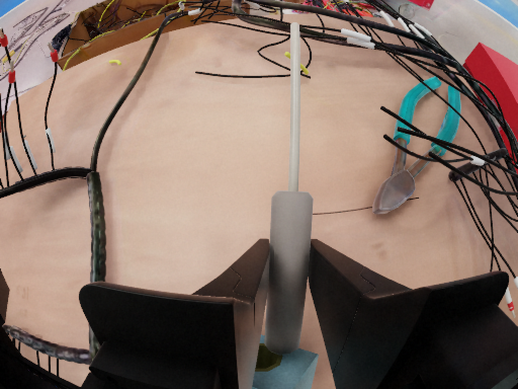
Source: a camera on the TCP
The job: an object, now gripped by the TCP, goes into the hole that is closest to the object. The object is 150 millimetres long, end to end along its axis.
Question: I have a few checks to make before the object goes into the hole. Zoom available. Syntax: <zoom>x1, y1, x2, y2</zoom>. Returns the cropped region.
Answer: <zoom>160, 189, 360, 389</zoom>
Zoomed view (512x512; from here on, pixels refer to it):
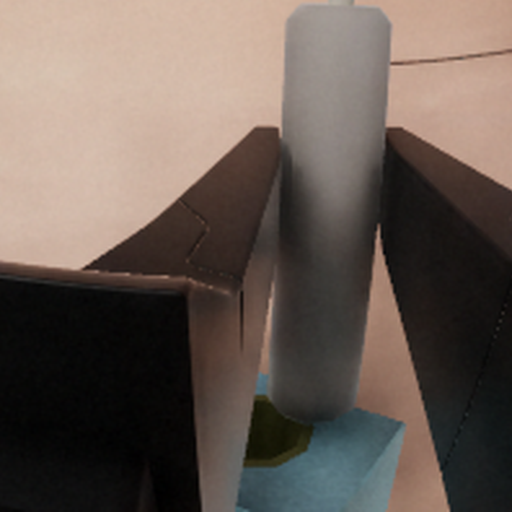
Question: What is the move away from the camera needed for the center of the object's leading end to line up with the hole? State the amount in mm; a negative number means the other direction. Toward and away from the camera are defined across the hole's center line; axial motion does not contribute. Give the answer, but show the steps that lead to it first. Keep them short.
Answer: Leading end at (311, 404), hole at (251, 428)
Gap along the axis ≈ 0.4 mm
Pushed straight in, it lands at (311, 406)
Its miss has a component of 26.9 px further from the camera
Scale that way ≈ 3.27 px/mm
Offset = 26.9 / 3.27 = 8.2 mm
Final answer: -8.2
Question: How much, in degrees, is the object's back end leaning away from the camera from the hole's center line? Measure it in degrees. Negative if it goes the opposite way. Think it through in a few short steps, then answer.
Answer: Leading end at (311, 404)
50 mm back along its center line: (332, 152)
If it were straight, that would be at (337, 151)
The difference has a component of 0.9 px nearer to the camera
At about 1.58 px/mm, that's 0.9 / 1.58 = 0.6 mm
Its back end leans asin(0.6 / 50) = 1° that way, so its leading end points further from the camera
Final answer: -1
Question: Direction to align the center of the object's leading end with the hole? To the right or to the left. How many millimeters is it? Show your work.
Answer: Leading end at (311, 404), hole at (251, 428)
Gap along the axis ≈ 0.4 mm
Pushed straight in, it lands at (311, 406)
Its miss has a component of 57.3 px to the right
Scale that way ≈ 5.56 px/mm
Offset = 57.3 / 5.56 = 10.3 mm
Final answer: Left, 10.3 mm
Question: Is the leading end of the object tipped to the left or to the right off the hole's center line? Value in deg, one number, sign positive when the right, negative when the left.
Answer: 1
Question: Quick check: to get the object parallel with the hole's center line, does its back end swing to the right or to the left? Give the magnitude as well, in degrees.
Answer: Right, 1°
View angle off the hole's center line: 50°
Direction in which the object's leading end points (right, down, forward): [-0.04, 1.00, 0.05]
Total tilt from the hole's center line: 1°
